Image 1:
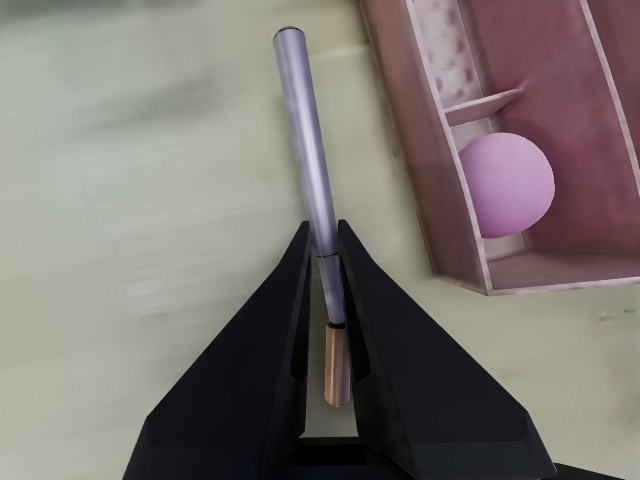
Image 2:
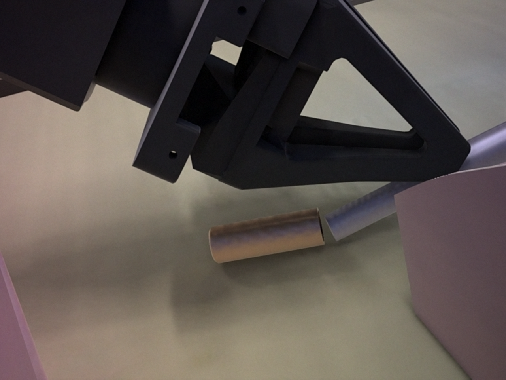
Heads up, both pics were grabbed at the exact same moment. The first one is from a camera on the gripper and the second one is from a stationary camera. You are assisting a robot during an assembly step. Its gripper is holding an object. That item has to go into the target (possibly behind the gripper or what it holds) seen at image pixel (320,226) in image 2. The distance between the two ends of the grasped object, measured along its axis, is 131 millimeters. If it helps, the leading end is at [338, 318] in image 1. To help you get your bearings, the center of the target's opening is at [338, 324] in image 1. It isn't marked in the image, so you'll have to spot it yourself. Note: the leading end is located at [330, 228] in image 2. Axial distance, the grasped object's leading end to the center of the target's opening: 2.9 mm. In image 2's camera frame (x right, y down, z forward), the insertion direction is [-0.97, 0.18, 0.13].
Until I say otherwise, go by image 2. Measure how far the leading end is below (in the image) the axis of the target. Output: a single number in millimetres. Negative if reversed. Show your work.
Leading end at [330, 228], target at [320, 226]
Gap along the axis ≈ 2.9 mm
Pushed straight in, it lands at [321, 230]
Its miss has a component of 4.1 px toward the bottom of the picture
Scale that way ≈ 2.87 px/mm
Offset = 4.1 / 2.87 = 1.4 mm
So: 1.4
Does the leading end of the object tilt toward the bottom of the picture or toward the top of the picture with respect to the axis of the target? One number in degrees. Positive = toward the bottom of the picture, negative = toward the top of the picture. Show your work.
Leading end at [330, 228]
50 mm back along its center line: [458, 164]
If it were straight, that would be at [474, 202]
The difference has a component of 40.3 px toward the top of the picture
At about 2.9 px/mm, that's 40.3 / 2.9 = 13.9 mm
Its tail end leans asin(13.9 / 50) = 16° that way, so its leading end points toward the bottom of the picture
So: 16
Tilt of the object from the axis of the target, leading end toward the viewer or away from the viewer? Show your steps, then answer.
If it were straight, the object would be seen about 87° from end-on
It's seen about 92° from end-on
Its tail end leans 92 - 87 = 5° away from the viewer, so its leading end points toward the viewer
So: toward
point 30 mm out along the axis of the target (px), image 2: [406, 210]
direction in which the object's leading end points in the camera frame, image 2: [-0.90, 0.44, 0.02]
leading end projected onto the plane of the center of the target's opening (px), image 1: [338, 323]
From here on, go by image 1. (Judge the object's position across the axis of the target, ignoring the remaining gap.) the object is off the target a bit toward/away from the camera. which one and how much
away, 1.6 mm
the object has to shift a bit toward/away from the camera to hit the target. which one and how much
toward, 1.6 mm
